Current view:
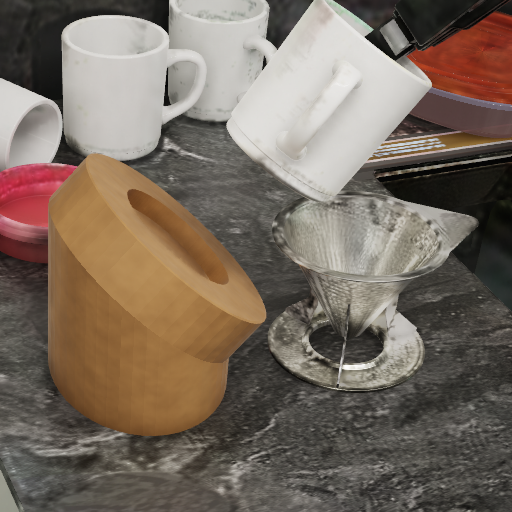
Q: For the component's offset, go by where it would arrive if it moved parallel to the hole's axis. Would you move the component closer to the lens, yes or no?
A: No
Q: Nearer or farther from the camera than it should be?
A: nearer
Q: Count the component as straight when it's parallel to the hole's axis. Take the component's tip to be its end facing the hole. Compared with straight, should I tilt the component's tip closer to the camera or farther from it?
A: Closer to the camera.
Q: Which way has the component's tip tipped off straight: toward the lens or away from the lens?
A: Away from the lens, by 2.5°.
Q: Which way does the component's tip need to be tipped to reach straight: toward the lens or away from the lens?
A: Toward the lens, by 2.5°.
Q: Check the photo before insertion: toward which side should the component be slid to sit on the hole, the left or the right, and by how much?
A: The left, 12.1 mm
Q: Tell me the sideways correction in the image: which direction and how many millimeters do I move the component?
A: Left, 12.1 mm
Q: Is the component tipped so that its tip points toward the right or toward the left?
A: Its tip points toward the right.
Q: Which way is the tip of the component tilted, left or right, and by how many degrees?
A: Right, 5.1 degrees
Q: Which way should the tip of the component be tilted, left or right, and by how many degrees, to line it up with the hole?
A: Left, 5.1 degrees
